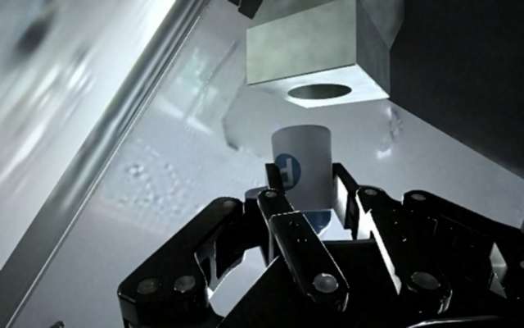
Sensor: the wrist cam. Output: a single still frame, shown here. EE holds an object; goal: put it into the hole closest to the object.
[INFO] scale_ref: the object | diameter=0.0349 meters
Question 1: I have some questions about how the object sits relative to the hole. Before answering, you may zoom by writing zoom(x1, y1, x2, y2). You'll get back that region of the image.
zoom(210, 60, 410, 260)
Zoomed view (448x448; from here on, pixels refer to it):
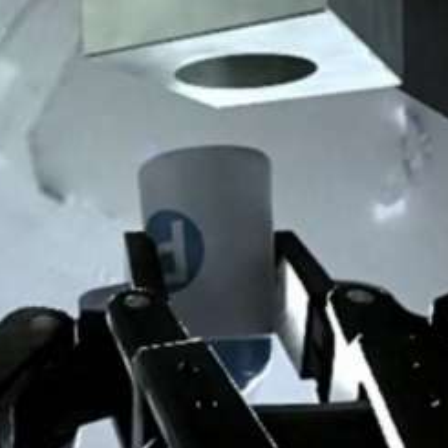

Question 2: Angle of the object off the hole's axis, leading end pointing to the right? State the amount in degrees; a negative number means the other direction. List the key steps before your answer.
Leading end at (202, 161)
30 mm back along its center line: (210, 276)
If it were straight, that would be at (203, 277)
The difference has a component of 7.4 px to the right
At about 3.92 px/mm, that's 7.4 / 3.92 = 1.9 mm
Its tail end leans asin(1.9 / 30) = 4° that way, so its leading end points to the left
Answer: -4

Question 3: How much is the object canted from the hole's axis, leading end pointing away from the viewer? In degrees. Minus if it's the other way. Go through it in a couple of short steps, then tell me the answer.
If it were straight, the object would be seen about 83° from end-on
It's seen about 75° from end-on
Its tail end leans 83 - 75 = 8° toward the viewer, so its leading end points away from the viewer
Answer: 8

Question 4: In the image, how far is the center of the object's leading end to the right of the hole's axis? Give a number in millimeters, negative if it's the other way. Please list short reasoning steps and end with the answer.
Leading end at (202, 161), hole at (244, 73)
Gap along the axis ≈ 21.9 mm
Pushed straight in, it lands at (202, 77)
Its miss has a component of 41.9 px to the left
Scale that way ≈ 3.93 px/mm
Offset = 41.9 / 3.93 = 10.7 mm
Answer: -10.7

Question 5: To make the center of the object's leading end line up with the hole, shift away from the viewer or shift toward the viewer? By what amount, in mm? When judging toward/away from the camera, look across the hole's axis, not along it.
toward, 2.8 mm

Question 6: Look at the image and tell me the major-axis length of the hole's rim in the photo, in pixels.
143 px

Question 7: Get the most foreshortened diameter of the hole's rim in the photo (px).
35 px

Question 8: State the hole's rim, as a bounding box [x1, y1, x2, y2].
[174, 53, 317, 88]

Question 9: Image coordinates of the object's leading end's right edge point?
(269, 156)

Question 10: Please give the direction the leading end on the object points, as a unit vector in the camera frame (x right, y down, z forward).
[-0.04, -0.99, 0.16]

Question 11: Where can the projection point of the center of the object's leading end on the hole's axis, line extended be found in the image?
(244, 159)
